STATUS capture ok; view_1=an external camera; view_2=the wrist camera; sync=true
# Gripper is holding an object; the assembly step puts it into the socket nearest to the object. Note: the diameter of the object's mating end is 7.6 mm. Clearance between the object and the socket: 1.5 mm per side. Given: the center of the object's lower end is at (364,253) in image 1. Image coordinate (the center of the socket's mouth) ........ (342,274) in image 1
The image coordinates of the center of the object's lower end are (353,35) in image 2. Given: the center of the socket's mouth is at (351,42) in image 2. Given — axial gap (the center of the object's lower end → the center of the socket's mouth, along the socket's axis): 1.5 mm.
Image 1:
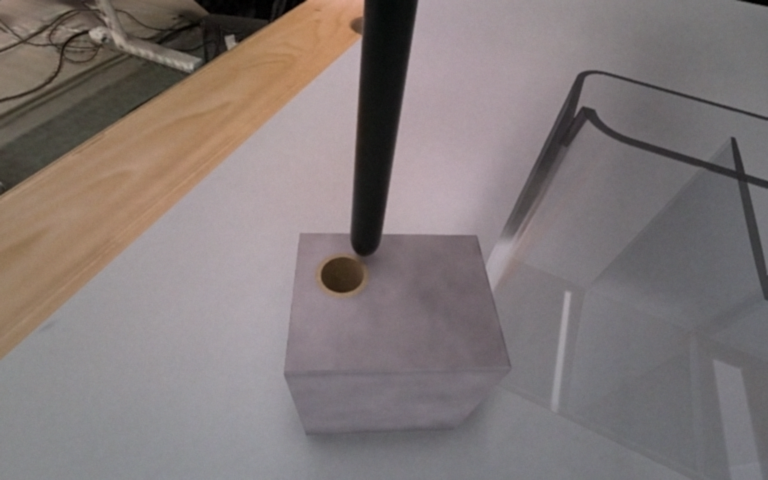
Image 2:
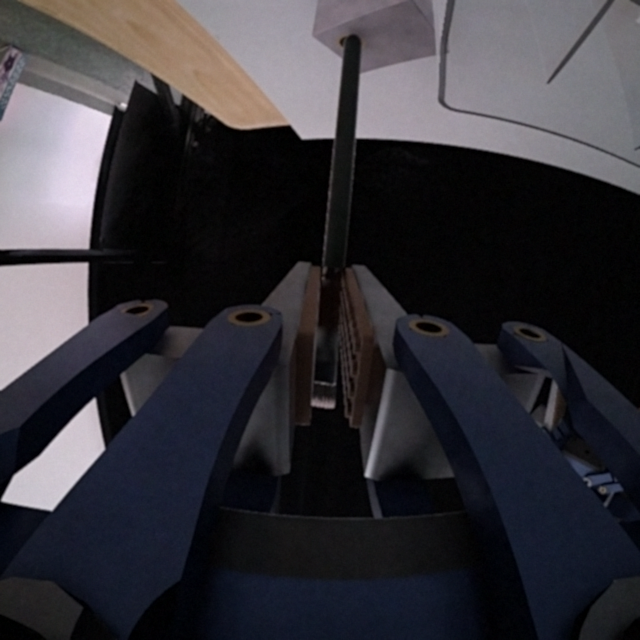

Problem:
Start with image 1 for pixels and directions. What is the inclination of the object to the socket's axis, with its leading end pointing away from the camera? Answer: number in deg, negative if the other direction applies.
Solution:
-2
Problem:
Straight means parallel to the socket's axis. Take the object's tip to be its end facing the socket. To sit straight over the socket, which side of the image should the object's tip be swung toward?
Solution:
Right
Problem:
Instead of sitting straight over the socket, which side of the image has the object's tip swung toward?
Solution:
Left
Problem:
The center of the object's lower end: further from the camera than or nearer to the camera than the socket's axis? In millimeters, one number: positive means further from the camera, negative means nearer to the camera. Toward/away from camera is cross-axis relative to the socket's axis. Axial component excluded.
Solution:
5.5
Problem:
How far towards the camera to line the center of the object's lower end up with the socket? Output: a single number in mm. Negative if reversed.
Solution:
5.5
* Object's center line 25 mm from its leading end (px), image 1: (372,175)
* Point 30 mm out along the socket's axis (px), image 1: (341,183)
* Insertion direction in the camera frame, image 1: [-0.08, 0.62, 0.78]
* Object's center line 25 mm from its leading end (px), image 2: (350,76)
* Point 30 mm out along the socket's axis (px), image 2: (346,93)
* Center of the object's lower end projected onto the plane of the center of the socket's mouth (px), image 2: (353,32)
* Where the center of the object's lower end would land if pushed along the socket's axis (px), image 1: (363,256)
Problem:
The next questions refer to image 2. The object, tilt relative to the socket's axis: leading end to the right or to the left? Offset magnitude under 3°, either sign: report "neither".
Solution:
neither
